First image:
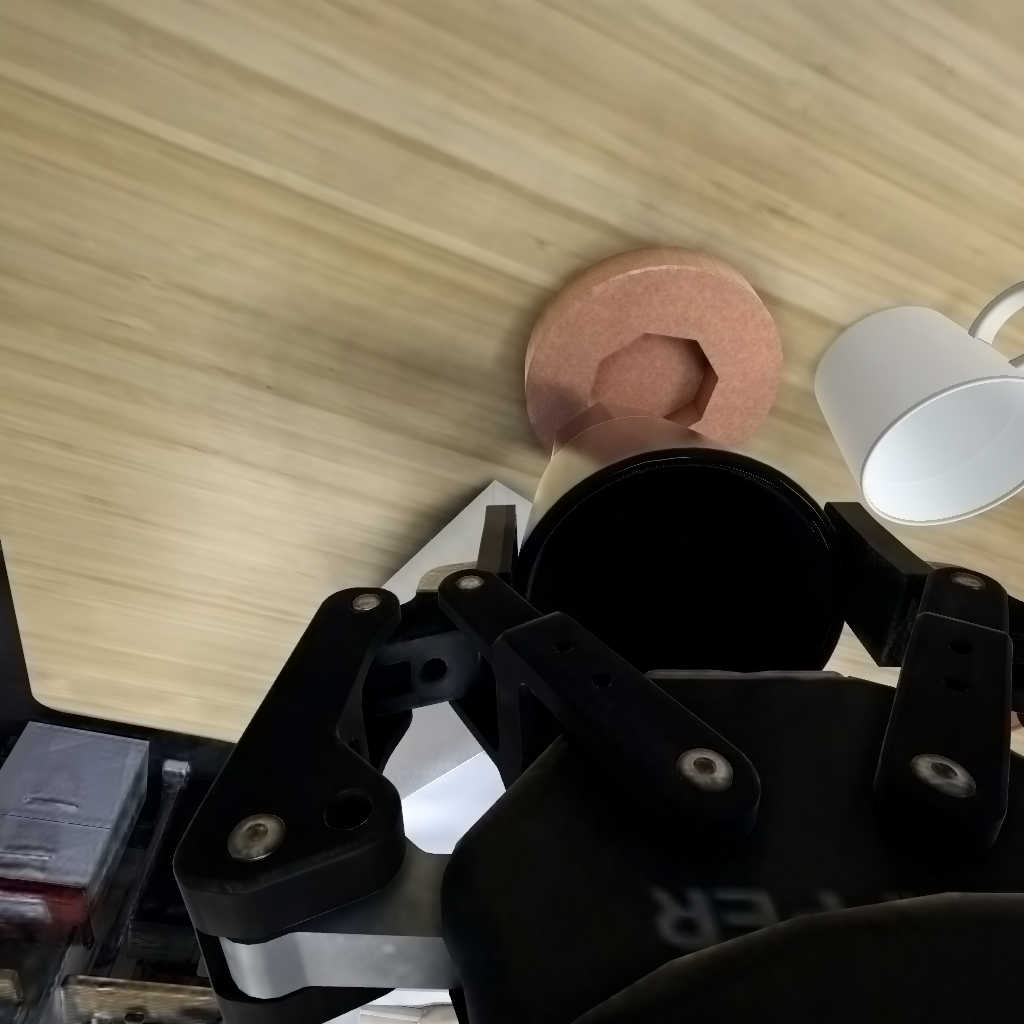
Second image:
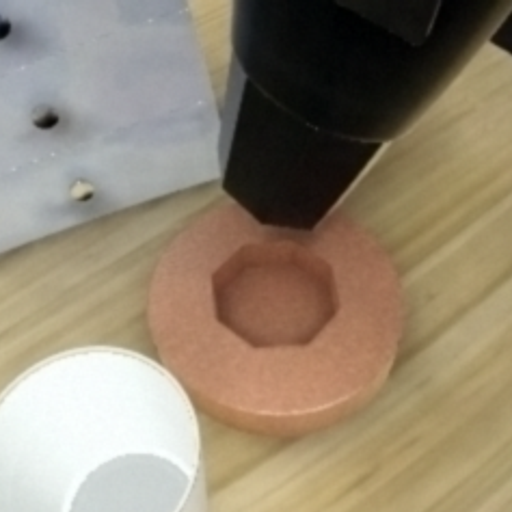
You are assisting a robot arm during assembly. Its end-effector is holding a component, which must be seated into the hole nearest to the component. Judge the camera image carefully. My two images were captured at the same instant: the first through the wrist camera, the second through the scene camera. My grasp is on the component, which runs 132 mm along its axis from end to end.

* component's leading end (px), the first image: [609, 463]
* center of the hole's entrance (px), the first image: [651, 391]
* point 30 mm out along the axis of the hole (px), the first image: [662, 428]
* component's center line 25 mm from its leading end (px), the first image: [617, 480]
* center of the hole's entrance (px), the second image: [274, 290]
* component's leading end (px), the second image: [278, 175]
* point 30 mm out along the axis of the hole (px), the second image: [270, 244]
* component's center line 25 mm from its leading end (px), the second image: [296, 136]
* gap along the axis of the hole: 44 mm
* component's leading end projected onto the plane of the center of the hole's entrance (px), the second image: [284, 248]
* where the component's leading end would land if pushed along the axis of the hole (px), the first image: [599, 405]

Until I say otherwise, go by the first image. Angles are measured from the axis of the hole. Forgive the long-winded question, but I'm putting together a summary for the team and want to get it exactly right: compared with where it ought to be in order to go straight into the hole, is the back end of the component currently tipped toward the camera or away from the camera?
Toward

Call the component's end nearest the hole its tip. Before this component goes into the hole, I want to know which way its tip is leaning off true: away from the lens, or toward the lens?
Away from the lens
